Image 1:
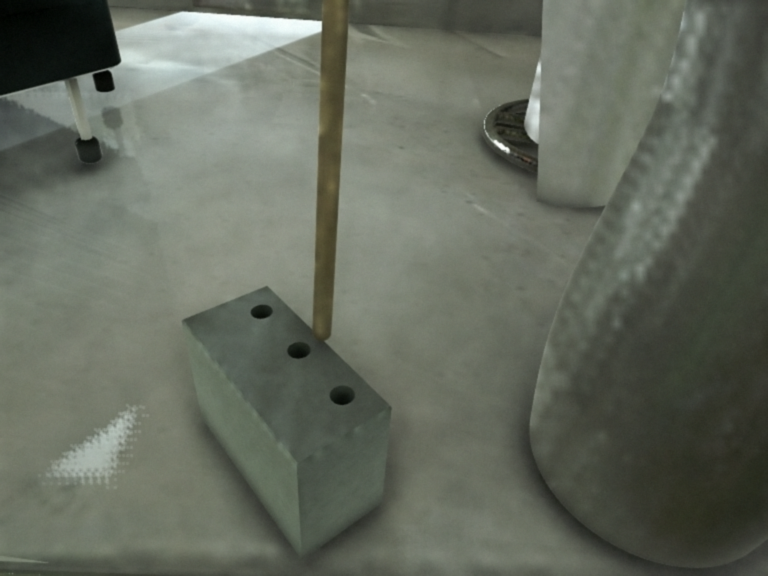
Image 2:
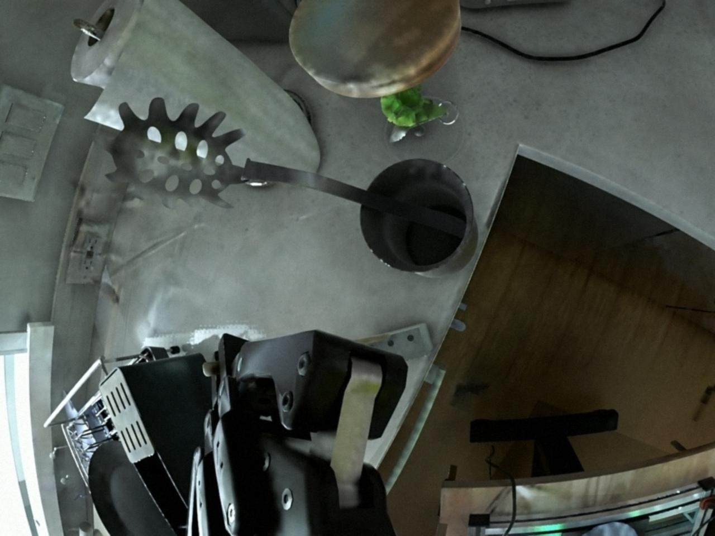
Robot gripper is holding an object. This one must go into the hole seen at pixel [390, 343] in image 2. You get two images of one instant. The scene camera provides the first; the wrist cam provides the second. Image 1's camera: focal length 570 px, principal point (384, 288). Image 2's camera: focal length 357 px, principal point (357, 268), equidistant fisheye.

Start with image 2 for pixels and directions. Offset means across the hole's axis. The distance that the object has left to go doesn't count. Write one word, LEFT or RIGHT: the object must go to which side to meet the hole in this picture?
RIGHT

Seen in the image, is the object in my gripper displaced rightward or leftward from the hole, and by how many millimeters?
Leftward, 2.6 mm

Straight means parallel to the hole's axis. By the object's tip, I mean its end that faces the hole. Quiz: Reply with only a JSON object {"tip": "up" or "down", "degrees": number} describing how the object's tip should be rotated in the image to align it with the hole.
{"tip": "up", "degrees": 4}

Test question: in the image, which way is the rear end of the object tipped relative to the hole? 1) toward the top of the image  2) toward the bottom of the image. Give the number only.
1

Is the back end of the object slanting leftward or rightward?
It slants leftward.

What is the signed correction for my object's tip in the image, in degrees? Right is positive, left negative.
-5°

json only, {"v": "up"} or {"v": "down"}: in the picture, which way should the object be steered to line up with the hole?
{"v": "down"}

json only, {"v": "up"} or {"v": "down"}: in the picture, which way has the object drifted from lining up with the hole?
{"v": "up"}

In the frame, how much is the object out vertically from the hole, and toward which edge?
7.9 mm, toward the top edge
